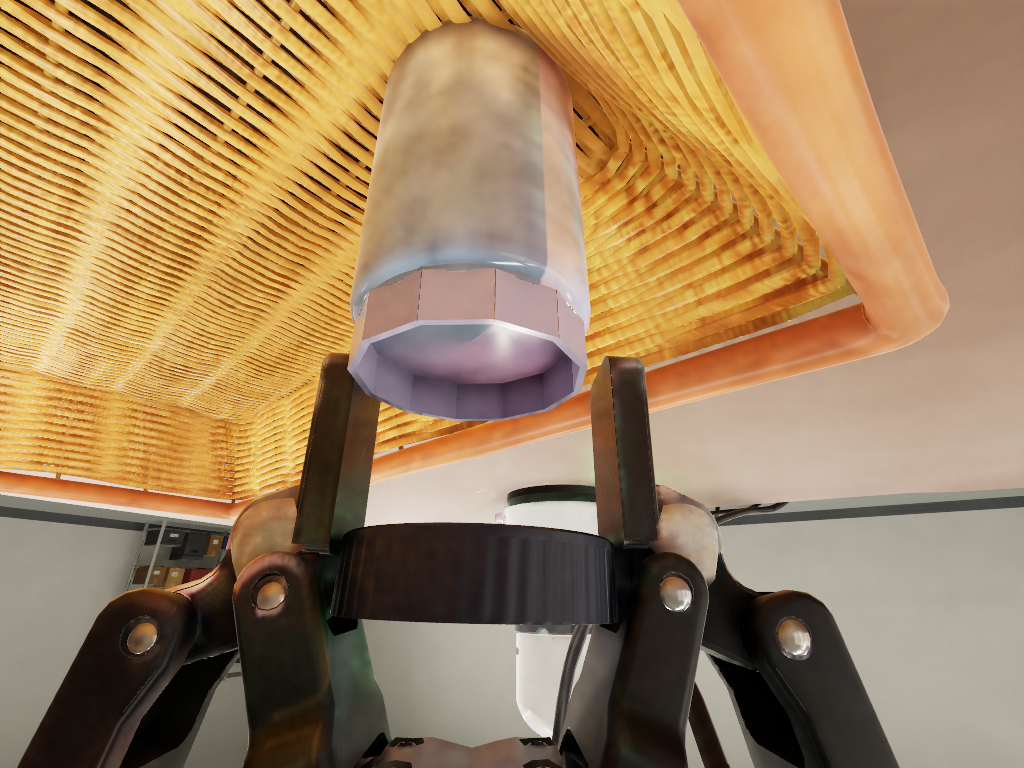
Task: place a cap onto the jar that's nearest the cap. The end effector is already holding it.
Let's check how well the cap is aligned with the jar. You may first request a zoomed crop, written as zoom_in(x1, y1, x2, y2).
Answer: zoom_in(210, 110, 750, 650)
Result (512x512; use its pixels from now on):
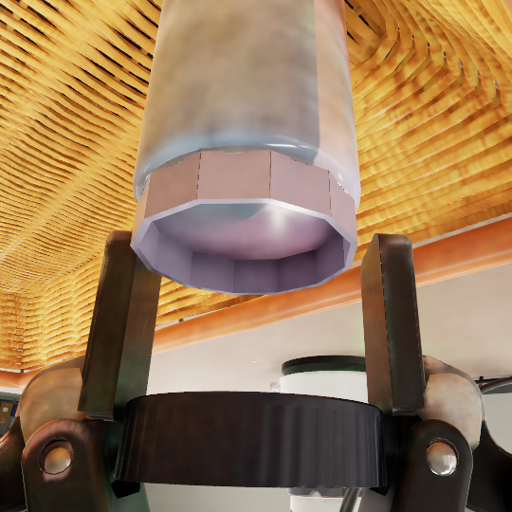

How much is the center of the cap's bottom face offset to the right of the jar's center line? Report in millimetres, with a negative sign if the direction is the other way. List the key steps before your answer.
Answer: Leading end at (256, 409), jar at (246, 257)
Gap along the axis ≈ 28.2 mm
Pushed straight on, it lands at (259, 283)
Its miss has a component of 14.0 px to the right
Scale that way ≈ 4.53 px/mm
Offset = 14.0 / 4.53 = 3.1 mm
Final answer: 3.1

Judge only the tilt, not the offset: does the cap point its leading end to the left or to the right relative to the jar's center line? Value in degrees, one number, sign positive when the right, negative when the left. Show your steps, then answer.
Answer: Leading end at (256, 409)
10 mm back along its center line: (253, 461)
If it were straight, that would be at (254, 461)
The difference has a component of 1.2 px to the left
At about 5.01 px/mm, that's 1.2 / 5.01 = 0.2 mm
Its tail end leans asin(0.2 / 10) = 1° that way, so its leading end points to the right
Final answer: 1

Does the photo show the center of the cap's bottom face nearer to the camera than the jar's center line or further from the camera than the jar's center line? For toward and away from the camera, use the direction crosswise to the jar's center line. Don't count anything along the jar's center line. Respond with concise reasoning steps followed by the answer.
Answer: Leading end at (256, 409), jar at (246, 257)
Gap along the axis ≈ 28.2 mm
Pushed straight on, it lands at (259, 283)
Its miss has a component of 25.4 px further from the camera
Scale that way ≈ 1.77 px/mm
Offset = 25.4 / 1.77 = 14.4 mm
Final answer: further

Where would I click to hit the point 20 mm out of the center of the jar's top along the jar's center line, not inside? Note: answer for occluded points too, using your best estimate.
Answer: (242, 354)

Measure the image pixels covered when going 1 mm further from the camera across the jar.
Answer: 2.0

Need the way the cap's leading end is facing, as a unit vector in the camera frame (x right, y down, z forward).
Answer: [0.02, -0.91, 0.42]
